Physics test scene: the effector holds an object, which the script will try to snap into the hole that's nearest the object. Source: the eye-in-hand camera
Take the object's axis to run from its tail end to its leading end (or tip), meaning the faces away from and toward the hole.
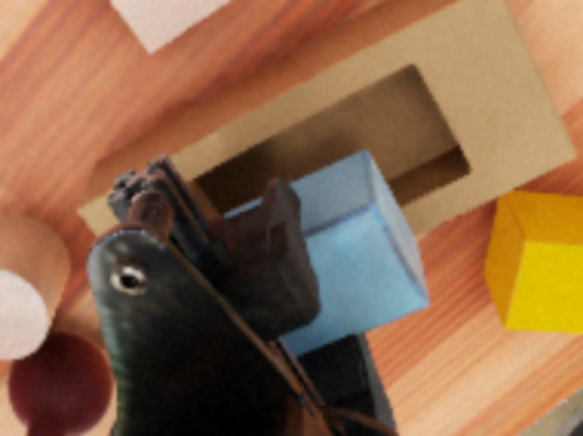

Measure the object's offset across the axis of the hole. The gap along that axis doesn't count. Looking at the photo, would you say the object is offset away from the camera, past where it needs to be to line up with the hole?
Yes

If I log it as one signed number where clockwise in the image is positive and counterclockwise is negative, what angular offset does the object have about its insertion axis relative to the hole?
2.4°

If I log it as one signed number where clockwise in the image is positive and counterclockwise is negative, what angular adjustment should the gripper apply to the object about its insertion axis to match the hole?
-2.4°

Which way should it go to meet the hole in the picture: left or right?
Right

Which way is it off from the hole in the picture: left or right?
Left
